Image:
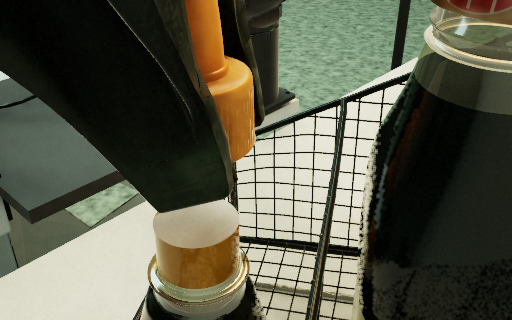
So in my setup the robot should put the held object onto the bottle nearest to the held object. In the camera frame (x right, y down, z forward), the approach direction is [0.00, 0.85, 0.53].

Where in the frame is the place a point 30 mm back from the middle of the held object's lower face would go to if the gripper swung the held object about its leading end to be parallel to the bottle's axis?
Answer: (190, 33)

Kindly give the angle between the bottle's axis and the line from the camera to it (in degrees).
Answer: 52°

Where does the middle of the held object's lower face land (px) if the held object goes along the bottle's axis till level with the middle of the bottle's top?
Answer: (201, 218)

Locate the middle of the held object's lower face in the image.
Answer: (197, 140)

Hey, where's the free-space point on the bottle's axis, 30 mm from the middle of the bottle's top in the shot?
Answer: (190, 130)

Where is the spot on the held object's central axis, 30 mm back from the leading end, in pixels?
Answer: (190, 33)

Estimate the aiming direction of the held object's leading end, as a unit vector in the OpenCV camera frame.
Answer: [0.00, 0.85, 0.52]

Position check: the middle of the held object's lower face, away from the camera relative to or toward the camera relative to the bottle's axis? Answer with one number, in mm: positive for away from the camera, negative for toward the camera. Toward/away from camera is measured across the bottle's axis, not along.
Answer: 0.5

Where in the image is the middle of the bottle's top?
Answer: (196, 220)
